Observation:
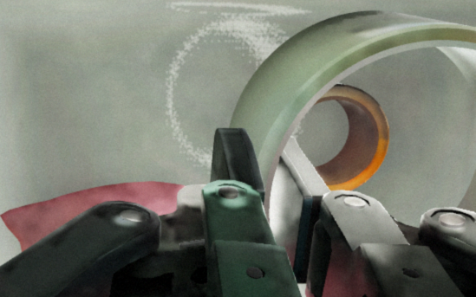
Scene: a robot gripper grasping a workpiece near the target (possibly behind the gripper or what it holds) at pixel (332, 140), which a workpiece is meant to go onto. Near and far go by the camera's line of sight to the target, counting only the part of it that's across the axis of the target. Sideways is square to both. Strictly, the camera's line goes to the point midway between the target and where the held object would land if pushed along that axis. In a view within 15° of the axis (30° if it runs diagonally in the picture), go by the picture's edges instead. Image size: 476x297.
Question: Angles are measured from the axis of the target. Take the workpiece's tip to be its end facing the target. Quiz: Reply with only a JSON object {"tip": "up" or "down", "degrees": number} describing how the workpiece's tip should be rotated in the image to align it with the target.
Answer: {"tip": "down", "degrees": 7}
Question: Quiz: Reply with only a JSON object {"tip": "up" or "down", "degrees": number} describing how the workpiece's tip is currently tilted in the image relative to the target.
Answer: {"tip": "up", "degrees": 7}
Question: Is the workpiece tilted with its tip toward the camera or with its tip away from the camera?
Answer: It's tilted 4° with its tip away from the camera.
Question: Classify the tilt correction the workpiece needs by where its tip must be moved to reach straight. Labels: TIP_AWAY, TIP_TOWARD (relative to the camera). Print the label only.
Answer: TIP_TOWARD
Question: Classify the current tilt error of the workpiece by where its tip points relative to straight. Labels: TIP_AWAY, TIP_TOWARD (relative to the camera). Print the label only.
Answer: TIP_AWAY
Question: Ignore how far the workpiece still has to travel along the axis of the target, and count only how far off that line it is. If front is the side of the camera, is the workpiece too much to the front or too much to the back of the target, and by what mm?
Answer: Too much to the front, 12.2 mm.
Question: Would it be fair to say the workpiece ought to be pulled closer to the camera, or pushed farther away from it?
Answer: pushed
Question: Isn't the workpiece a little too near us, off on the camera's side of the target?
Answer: Yes
